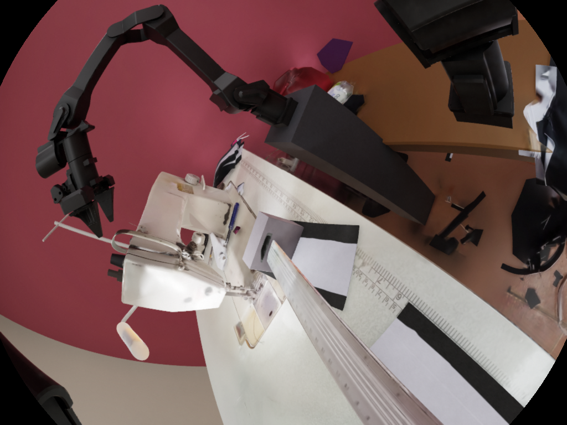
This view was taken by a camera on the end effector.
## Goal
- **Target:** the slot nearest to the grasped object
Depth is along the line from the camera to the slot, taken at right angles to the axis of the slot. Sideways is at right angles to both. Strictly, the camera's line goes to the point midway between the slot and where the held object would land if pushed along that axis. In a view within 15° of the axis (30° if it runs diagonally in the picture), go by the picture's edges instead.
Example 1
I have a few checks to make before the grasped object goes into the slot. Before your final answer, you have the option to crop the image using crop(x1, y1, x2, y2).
crop(260, 200, 360, 300)
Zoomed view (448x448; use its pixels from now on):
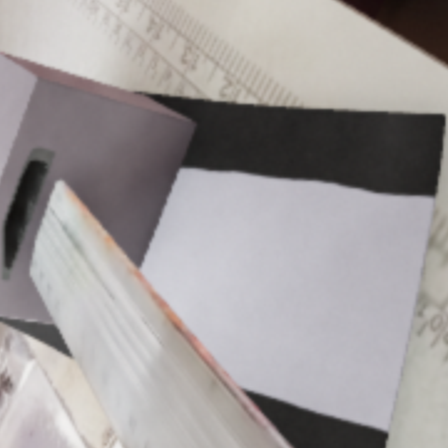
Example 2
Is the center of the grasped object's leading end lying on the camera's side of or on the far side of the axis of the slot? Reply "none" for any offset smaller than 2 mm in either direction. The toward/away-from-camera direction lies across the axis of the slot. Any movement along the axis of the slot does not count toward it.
Far side
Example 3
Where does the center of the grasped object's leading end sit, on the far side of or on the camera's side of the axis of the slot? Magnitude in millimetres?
Far side, 5.7 mm
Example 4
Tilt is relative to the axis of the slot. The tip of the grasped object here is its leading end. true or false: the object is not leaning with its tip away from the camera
false
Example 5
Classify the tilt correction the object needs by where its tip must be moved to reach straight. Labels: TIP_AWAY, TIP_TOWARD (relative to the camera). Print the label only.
TIP_TOWARD
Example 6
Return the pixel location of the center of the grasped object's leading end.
(43, 226)
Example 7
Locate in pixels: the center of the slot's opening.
(19, 214)
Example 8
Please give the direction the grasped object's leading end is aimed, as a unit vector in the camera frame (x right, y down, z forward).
[-0.25, -0.14, 0.96]
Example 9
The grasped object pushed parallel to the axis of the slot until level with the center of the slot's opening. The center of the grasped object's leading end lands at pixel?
(36, 220)
